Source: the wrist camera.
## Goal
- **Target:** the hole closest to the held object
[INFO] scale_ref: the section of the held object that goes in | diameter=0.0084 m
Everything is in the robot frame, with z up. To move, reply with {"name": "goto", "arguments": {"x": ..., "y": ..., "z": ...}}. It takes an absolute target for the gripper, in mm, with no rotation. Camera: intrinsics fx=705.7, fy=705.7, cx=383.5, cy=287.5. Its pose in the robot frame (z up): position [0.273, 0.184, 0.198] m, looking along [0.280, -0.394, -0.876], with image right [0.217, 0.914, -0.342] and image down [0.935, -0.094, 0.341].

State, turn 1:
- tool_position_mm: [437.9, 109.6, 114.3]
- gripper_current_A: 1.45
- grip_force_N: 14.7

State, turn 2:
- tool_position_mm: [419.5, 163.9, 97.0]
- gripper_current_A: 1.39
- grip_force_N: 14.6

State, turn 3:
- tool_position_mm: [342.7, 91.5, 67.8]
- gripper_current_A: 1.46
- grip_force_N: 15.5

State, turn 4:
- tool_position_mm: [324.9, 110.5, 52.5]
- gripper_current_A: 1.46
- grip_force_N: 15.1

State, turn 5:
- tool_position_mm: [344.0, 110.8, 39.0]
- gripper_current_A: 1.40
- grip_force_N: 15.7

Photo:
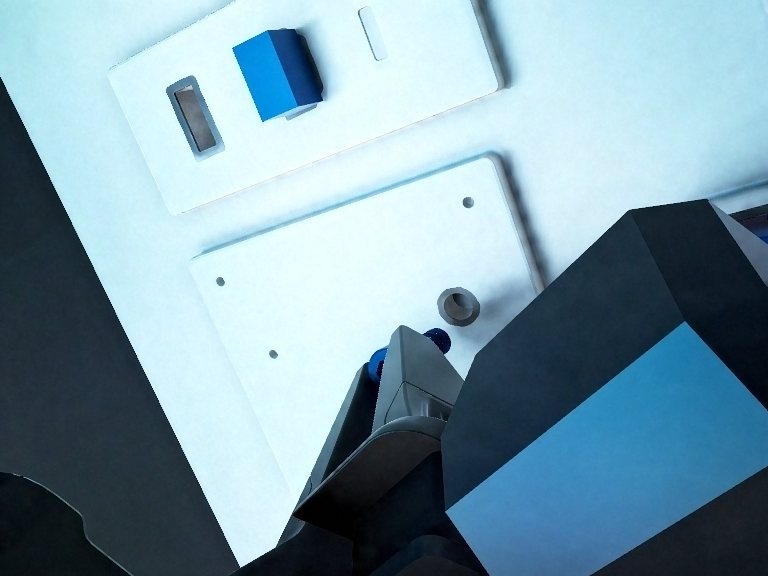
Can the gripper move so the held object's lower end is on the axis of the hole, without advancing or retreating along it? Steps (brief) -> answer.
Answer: Now at [344.0, 110.8, 39.0]
Move by [-6.0, 4.4, 0.0]
x: 344.0 - 6.0 = 338.0
y: 110.8 + 4.4 = 115.2
z: 39.0 + 0.0 = 39.0
=> {"name": "goto", "arguments": {"x": 338.0, "y": 115.2, "z": 39.0}}
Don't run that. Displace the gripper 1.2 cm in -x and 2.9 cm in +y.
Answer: {"name": "goto", "arguments": {"x": 332.0, "y": 139.8, "z": 39.0}}
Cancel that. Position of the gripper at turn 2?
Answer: [419.5, 163.9, 97.0]
